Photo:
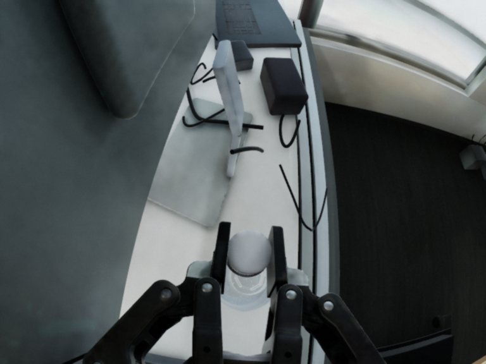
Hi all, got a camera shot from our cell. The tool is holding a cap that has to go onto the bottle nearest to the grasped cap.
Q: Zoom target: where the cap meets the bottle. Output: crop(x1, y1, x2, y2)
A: crop(180, 210, 290, 320)
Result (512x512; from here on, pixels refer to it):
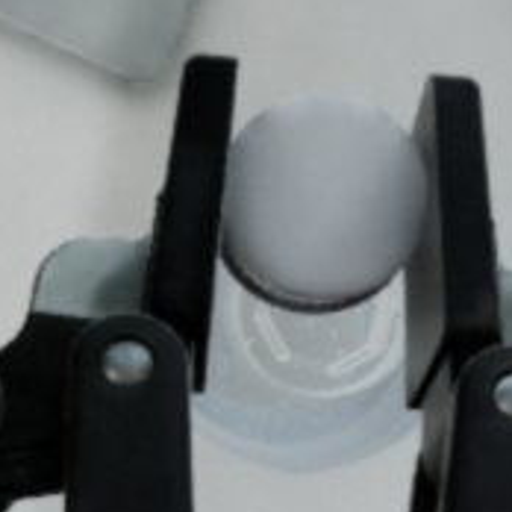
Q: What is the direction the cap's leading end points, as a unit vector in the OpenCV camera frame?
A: [-0.07, 0.42, 0.90]
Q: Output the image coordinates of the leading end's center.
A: [313, 211]
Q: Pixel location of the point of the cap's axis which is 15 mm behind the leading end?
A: [324, 195]
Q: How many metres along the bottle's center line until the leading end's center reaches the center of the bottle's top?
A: Can't tell exactly from nearly end-on: probably 0.0190 to 0.0380 m. A look from the side would settle it.
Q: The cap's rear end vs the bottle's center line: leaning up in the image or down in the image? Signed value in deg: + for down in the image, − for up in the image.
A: -1
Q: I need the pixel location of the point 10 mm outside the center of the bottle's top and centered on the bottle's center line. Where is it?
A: [335, 306]
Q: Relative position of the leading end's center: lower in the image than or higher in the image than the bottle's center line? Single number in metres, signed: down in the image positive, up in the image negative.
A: -0.0121
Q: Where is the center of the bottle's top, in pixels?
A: [328, 308]
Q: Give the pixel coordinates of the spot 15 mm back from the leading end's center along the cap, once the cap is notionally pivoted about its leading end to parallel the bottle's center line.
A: [324, 196]
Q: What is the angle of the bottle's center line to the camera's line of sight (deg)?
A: 6°
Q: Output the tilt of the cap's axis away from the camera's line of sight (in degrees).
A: 9°
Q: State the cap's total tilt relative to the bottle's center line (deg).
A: 1°
